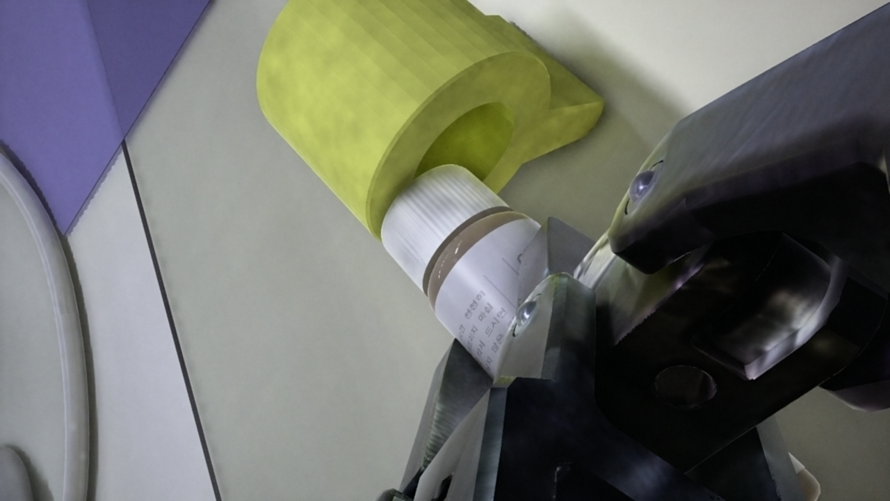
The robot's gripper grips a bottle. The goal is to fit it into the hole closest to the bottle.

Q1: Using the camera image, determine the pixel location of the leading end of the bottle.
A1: [425, 208]
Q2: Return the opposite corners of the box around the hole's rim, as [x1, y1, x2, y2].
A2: [412, 102, 514, 209]
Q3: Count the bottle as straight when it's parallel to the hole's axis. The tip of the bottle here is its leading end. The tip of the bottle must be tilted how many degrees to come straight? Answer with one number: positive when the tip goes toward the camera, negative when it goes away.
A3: +4°
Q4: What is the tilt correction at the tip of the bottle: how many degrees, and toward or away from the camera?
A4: 4° toward the camera
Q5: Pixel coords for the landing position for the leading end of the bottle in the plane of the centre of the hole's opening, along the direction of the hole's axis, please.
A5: [420, 203]
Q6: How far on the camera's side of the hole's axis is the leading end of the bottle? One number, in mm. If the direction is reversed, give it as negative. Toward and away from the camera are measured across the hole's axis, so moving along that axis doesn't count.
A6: 0
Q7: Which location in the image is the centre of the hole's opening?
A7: [464, 157]
